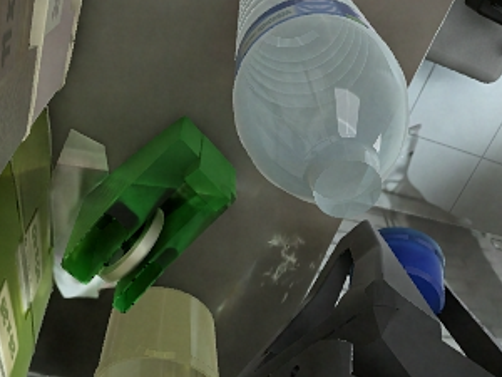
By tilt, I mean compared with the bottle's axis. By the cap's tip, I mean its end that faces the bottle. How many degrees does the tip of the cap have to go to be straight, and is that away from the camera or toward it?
5°, toward the camera

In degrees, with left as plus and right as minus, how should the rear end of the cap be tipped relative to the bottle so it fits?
-15°

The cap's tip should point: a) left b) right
a

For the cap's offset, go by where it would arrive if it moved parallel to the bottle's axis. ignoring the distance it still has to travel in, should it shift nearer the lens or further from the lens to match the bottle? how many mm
nearer the lens, 22.5 mm

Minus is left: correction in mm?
-7.9 mm

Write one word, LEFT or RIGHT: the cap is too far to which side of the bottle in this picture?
RIGHT

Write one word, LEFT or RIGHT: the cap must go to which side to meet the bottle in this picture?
LEFT
